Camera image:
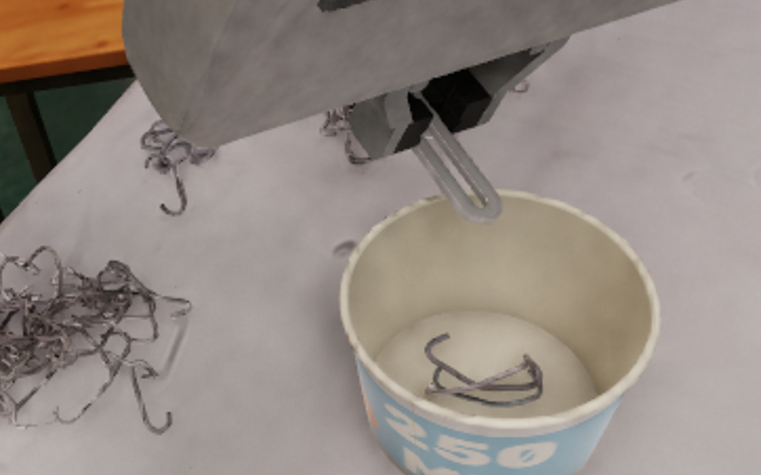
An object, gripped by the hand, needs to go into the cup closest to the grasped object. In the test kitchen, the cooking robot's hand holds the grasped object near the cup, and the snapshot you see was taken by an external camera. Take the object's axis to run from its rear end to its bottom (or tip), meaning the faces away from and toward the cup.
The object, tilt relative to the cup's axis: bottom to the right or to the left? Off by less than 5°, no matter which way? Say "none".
Left
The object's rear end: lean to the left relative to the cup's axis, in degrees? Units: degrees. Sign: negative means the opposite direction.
-19.2
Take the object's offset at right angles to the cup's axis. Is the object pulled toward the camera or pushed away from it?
pushed
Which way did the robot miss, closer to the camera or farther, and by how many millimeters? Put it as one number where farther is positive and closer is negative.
+23.1 mm
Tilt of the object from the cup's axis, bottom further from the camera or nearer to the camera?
Further
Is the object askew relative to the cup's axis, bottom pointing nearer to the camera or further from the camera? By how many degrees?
Further, 4.6°
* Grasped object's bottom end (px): (433, 150)
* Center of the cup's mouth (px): (492, 295)
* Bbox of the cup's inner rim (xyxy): [348, 193, 652, 416]
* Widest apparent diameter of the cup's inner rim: 304 px
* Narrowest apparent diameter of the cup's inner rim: 222 px
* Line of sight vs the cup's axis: 37.4°
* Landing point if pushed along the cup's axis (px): (429, 236)
